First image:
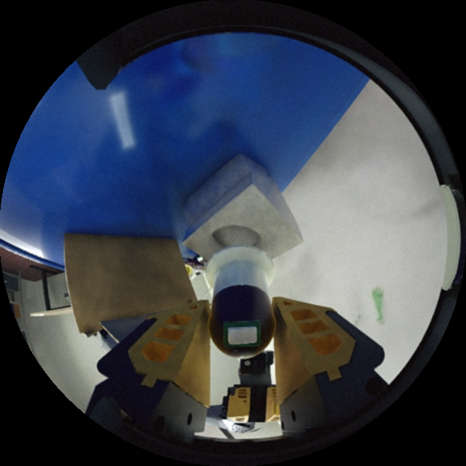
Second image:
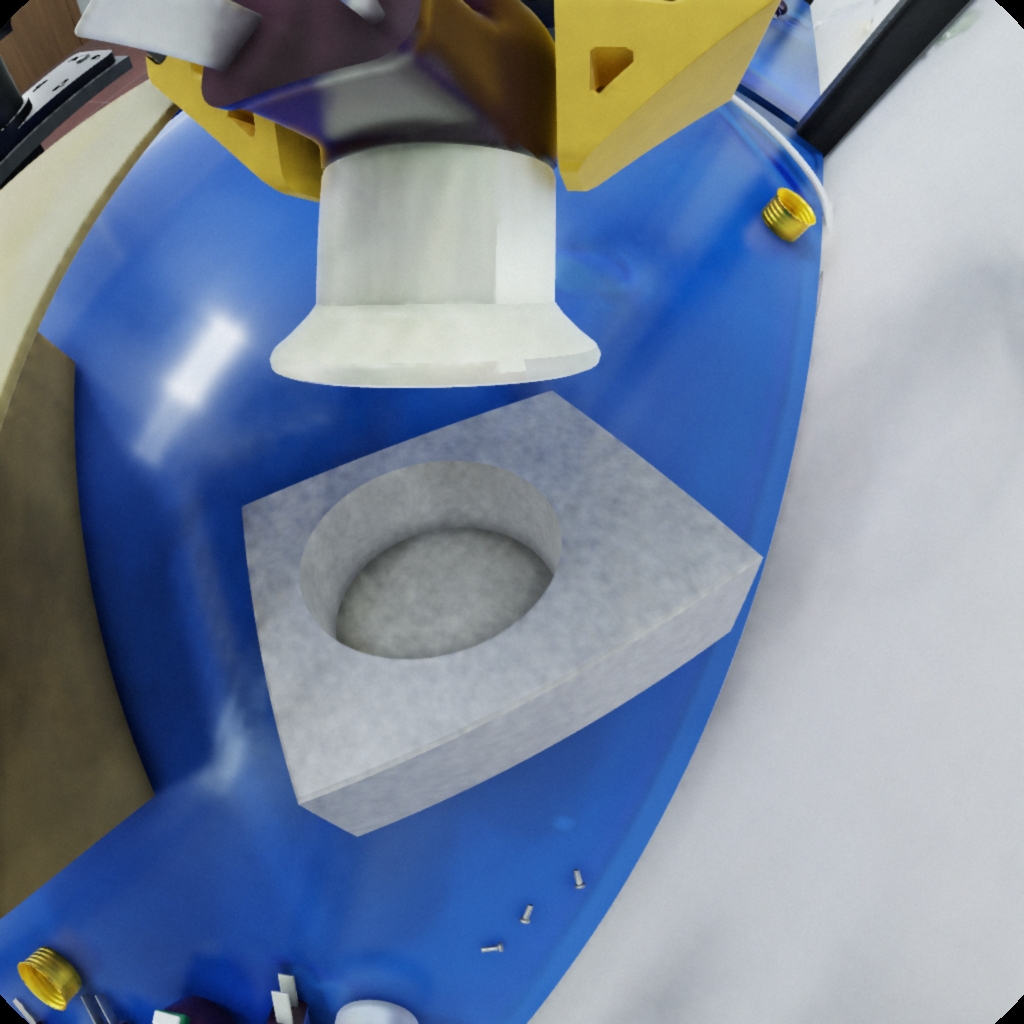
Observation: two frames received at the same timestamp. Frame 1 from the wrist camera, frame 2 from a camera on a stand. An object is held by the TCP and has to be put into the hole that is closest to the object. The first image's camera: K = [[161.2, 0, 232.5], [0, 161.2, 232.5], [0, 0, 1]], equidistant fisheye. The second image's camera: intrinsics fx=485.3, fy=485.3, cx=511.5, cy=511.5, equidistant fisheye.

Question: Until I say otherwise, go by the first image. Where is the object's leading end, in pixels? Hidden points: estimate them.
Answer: (240, 274)
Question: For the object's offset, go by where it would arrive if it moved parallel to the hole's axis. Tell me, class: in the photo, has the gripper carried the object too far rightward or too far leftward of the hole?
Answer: It has carried it too far rightward.
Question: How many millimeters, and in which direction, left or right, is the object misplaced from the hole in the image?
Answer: 4.8 mm, right
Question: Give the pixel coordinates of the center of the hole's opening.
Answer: (235, 247)
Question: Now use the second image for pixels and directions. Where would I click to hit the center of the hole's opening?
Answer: (425, 541)
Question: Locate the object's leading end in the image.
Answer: (435, 353)
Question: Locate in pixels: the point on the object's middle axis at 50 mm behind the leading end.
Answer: (446, 42)
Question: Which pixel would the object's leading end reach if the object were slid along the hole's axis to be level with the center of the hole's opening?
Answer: (464, 516)
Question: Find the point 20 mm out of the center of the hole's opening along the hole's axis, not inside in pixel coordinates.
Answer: (401, 453)
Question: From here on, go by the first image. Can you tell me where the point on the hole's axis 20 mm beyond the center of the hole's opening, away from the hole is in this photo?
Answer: (234, 265)
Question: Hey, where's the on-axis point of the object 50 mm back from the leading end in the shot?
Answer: (242, 338)
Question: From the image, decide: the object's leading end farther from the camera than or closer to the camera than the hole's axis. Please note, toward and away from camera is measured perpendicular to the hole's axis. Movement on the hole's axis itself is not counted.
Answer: closer
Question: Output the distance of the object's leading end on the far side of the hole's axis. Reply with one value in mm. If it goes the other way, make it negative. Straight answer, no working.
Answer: -8.1
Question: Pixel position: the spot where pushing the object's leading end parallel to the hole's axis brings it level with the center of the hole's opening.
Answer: (241, 240)
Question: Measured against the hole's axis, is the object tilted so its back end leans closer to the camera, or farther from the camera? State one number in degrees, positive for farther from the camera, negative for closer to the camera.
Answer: -16.0
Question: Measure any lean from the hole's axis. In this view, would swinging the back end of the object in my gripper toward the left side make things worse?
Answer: No
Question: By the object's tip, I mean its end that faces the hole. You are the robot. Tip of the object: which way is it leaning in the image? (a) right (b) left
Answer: b
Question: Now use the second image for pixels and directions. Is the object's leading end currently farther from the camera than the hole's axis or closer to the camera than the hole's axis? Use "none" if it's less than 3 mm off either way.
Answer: farther
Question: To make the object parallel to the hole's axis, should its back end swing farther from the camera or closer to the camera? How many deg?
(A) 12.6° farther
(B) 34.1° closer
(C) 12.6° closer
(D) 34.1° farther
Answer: C
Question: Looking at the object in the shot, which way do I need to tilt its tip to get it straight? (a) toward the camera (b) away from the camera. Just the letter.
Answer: b
